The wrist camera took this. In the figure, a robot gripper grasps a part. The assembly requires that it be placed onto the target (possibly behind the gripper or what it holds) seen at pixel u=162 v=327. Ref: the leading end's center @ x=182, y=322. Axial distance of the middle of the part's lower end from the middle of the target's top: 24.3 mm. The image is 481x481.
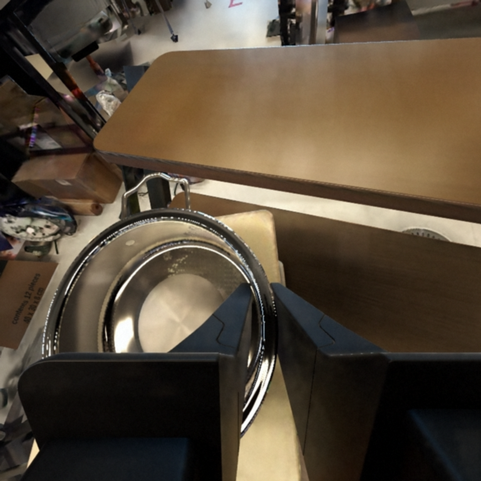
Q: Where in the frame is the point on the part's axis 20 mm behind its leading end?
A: x=162, y=324

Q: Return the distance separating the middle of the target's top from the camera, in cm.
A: 16.6 cm

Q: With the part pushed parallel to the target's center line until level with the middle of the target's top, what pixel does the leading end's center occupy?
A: x=199, y=327

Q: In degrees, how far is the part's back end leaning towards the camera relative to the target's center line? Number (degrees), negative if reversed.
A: 3

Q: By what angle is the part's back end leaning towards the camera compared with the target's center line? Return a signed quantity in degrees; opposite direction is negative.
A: 3

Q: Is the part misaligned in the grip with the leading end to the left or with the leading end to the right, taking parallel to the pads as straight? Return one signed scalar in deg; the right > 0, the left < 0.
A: 12

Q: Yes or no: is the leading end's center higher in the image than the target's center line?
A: yes

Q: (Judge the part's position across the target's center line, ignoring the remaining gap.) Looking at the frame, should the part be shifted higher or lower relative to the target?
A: Lower

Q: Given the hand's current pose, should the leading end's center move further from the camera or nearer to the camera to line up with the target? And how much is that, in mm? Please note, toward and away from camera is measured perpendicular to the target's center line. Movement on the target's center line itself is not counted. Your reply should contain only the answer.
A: 24.0 mm further

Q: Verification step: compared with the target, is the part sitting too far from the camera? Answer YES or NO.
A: NO
